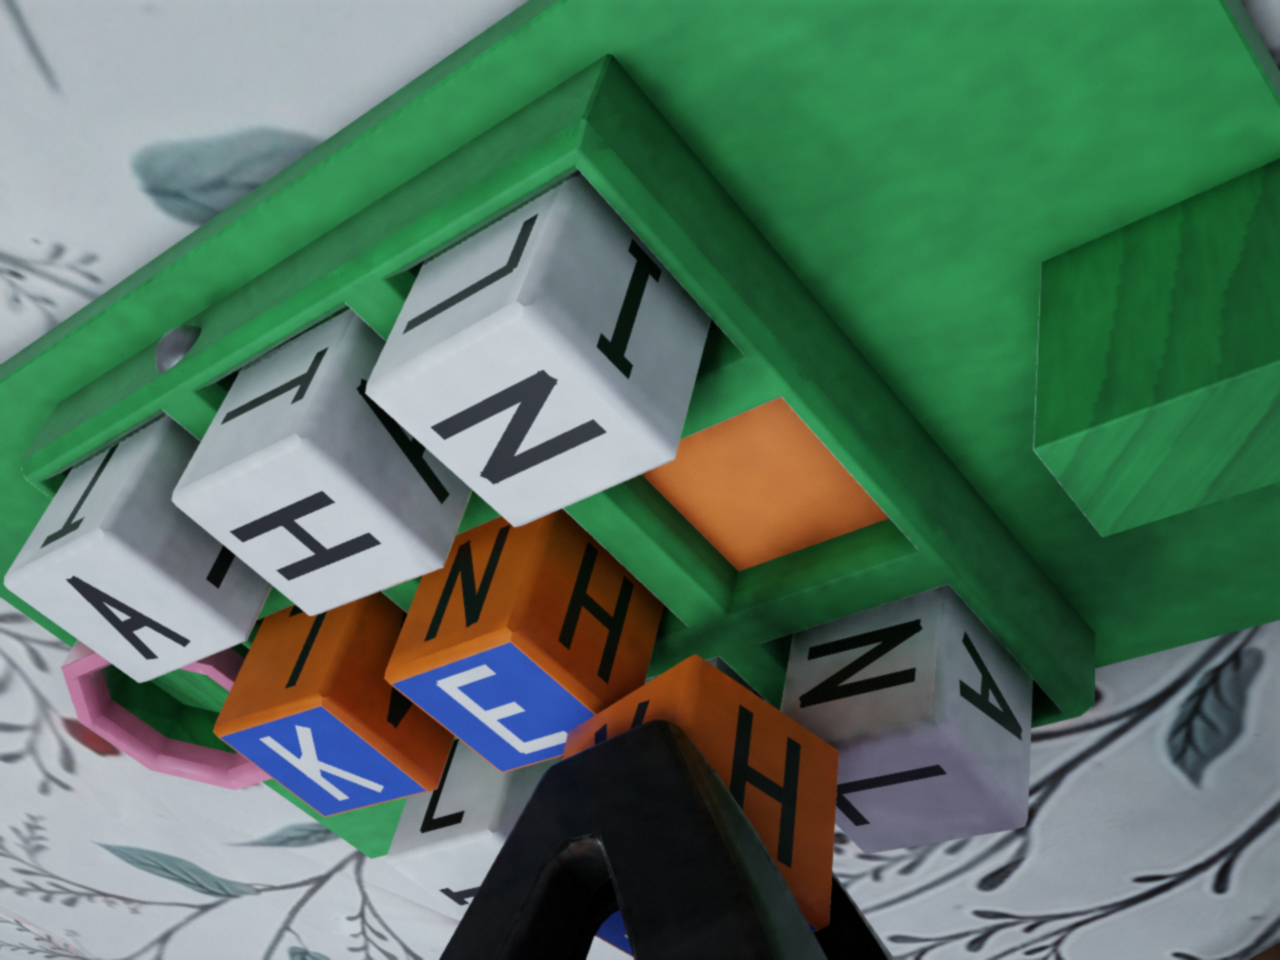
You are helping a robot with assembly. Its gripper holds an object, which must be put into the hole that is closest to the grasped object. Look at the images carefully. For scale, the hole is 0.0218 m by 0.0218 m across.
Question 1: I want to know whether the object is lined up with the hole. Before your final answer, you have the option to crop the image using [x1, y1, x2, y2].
[390, 260, 1040, 910]
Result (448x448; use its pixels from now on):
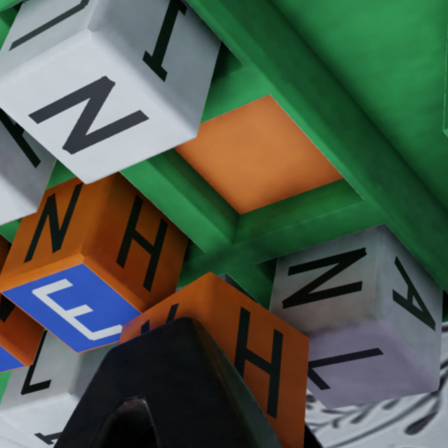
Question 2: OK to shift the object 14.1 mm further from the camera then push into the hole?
No. That move goes the wrong way. Tilt the object's back end 3° to the left and 4° further from the camera, pivoting on its leading end. Turn it 11° clockwise, as seen from its back end. Shift the object 14.1 mm nearer to the camera. Then push it straight in.
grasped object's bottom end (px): [215, 329]
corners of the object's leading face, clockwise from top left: [119, 322], [210, 265], [314, 335], [219, 385]
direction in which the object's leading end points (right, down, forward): [0.14, -0.69, 0.71]
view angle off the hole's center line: 49°
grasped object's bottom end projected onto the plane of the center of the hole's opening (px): [235, 234]
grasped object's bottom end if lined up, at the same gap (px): [230, 273]
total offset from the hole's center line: 14.1 mm
